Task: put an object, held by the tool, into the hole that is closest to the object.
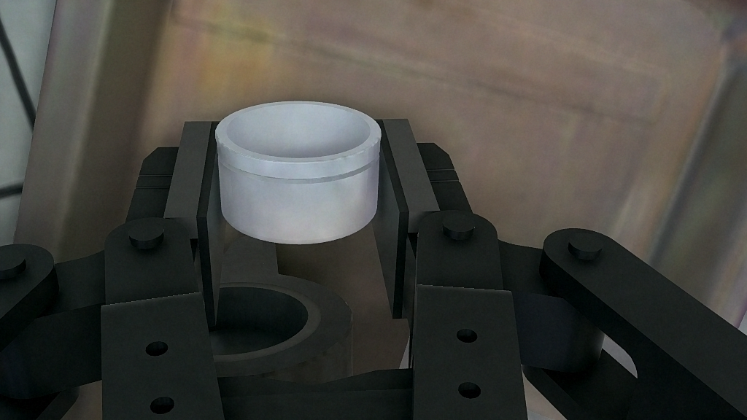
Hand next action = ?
Swing the object's rear end 10° further from the camera, pivoting on its leading end. Move the object 15 mm to the left and 2 mm nearer to the camera. Then push it straight in.

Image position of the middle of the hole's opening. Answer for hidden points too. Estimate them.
(228, 317)

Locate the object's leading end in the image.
(299, 208)

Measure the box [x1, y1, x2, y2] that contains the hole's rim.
[147, 286, 308, 355]

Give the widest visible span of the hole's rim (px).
162

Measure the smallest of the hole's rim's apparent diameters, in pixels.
67

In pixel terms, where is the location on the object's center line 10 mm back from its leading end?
(299, 161)

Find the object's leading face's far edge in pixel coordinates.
(295, 175)

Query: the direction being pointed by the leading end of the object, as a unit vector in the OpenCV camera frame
[-0.03, 0.89, 0.46]

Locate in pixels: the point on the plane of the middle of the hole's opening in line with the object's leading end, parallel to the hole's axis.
(302, 309)

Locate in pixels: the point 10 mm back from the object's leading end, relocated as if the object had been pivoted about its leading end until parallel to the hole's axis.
(298, 158)
